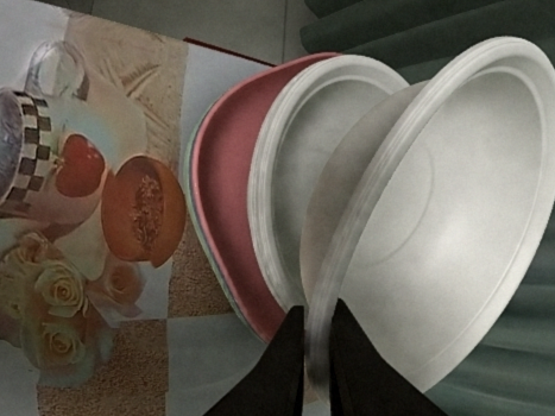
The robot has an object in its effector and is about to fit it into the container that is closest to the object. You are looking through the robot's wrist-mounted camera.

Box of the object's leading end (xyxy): [305, 103, 446, 290]
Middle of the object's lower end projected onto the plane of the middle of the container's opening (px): (341, 203)
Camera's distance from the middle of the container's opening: 20.0 cm

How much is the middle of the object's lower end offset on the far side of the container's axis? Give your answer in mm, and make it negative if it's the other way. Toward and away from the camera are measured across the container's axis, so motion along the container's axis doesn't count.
-26

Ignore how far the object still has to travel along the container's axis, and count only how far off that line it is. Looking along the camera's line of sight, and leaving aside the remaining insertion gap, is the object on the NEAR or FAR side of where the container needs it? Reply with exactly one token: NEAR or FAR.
NEAR
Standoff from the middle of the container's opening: 23 mm
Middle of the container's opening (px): (379, 198)
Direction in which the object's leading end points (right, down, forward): [-0.56, -0.31, 0.77]
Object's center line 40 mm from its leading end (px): (470, 248)

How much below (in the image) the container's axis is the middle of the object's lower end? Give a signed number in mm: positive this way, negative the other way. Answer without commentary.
2
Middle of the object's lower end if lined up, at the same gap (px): (421, 197)

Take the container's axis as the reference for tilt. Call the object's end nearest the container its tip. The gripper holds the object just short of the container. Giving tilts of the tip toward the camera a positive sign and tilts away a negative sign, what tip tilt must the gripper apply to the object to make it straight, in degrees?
+2°

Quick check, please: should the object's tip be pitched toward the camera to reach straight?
Yes
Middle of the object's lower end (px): (386, 203)

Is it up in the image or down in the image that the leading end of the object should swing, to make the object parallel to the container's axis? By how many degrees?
Down, 23 degrees
